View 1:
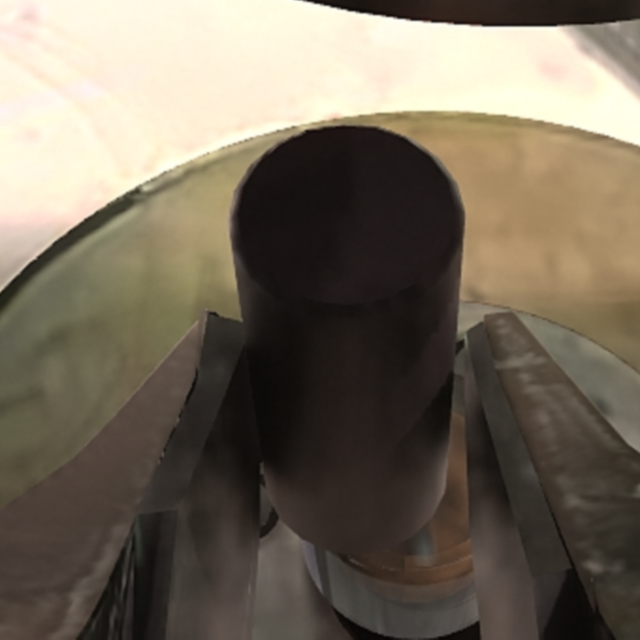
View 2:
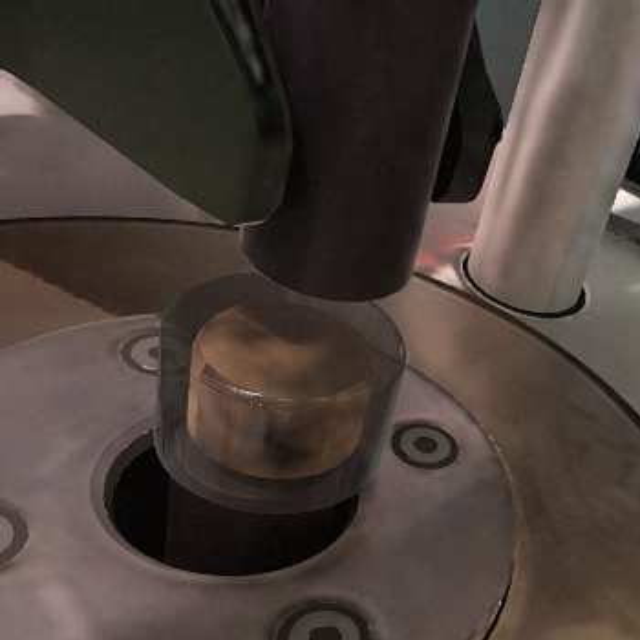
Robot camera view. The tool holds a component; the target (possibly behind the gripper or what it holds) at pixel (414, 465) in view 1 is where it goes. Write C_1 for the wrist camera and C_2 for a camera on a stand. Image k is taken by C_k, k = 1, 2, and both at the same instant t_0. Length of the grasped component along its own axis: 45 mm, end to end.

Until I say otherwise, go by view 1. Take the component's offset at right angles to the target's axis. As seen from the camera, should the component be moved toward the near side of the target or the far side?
far
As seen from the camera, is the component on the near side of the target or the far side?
near
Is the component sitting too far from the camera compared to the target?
No
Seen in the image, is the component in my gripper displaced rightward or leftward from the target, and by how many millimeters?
Leftward, 6 mm
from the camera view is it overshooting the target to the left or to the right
to the left
